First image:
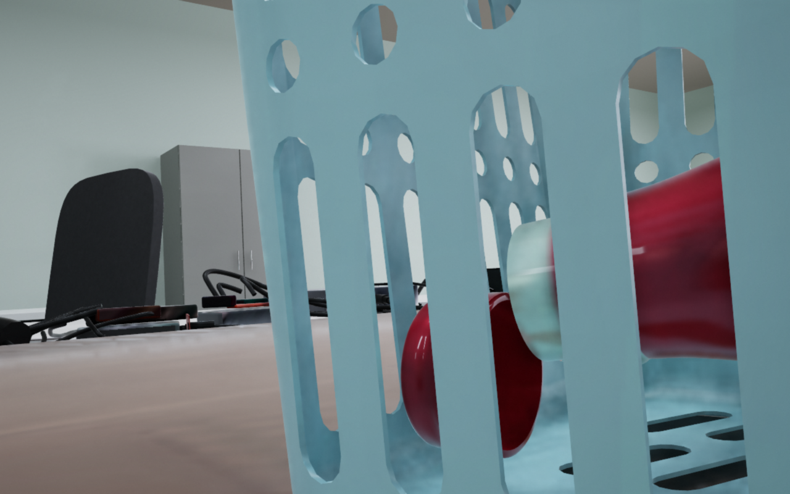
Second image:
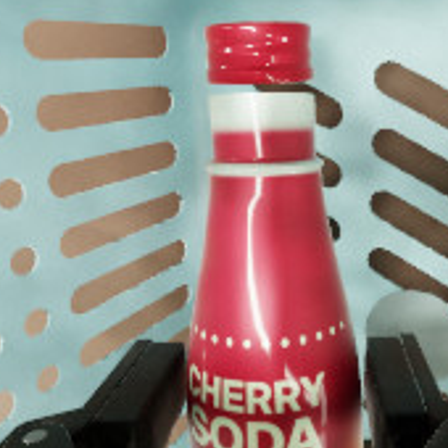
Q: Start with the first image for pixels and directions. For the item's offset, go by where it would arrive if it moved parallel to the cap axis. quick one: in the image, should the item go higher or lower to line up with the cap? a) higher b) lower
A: b
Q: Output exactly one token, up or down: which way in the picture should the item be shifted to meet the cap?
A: down
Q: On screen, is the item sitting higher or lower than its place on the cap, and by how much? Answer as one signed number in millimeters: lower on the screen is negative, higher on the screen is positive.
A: +17 mm
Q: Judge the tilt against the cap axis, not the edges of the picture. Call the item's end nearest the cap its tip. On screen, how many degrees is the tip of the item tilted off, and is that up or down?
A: 7°, down
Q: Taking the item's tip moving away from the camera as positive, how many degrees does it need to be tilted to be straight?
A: 2°
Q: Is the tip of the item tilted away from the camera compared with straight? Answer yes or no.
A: no
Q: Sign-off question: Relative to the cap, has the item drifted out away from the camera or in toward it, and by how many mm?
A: Out away from the camera, 7 mm
